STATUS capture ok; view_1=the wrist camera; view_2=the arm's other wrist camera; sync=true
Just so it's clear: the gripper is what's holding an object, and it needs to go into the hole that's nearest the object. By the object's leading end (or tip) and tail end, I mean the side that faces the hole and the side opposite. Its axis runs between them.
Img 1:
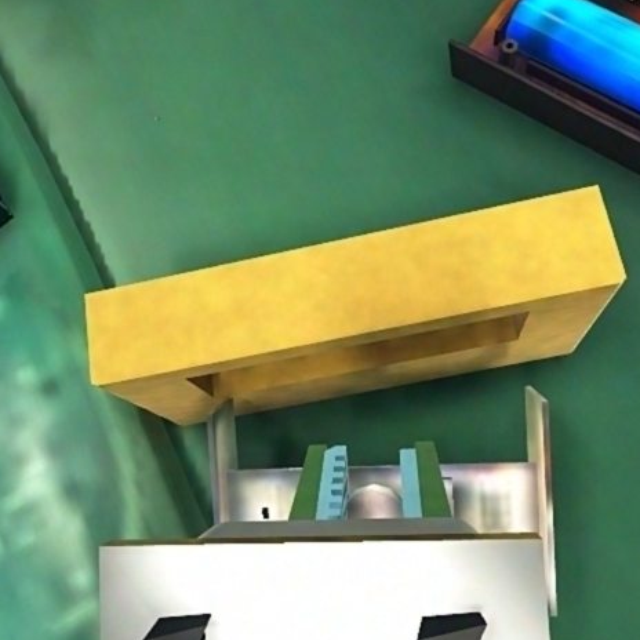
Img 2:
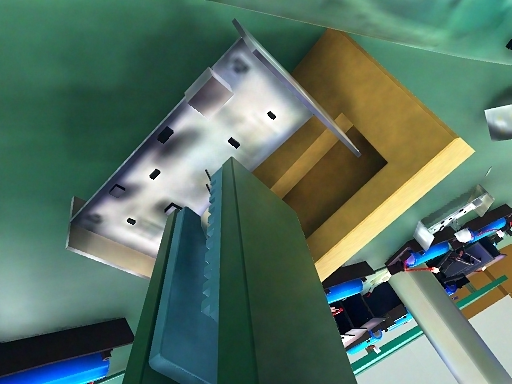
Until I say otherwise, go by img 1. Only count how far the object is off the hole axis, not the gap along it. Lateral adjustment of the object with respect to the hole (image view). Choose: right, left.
Left
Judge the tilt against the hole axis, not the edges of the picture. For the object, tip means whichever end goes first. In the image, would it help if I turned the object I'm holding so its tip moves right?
No
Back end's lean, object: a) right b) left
b
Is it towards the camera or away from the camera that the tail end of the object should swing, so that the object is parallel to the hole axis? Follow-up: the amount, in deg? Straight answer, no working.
21 degrees towards
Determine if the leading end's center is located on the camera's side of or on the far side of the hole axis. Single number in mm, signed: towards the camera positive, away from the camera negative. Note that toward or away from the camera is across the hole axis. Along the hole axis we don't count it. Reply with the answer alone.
-3.2
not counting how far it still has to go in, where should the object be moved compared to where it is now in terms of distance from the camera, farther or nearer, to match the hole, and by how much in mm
nearer, 3.2 mm
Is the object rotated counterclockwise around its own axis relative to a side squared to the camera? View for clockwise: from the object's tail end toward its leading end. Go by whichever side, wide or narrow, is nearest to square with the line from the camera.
Yes
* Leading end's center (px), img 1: (373, 399)
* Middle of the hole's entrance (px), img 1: (357, 358)
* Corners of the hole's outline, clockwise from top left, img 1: (184, 378), (529, 311), (517, 340), (214, 398)
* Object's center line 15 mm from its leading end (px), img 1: (377, 467)
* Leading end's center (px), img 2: (260, 209)
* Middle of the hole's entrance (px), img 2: (285, 215)
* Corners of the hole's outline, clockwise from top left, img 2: (341, 112), (388, 162), (235, 305), (209, 254)
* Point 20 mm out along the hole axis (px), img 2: (245, 211)
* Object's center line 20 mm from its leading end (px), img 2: (215, 180)
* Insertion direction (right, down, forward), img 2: [0.62, 0.10, 0.77]
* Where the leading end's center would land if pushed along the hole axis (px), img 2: (277, 211)
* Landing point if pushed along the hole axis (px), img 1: (366, 360)
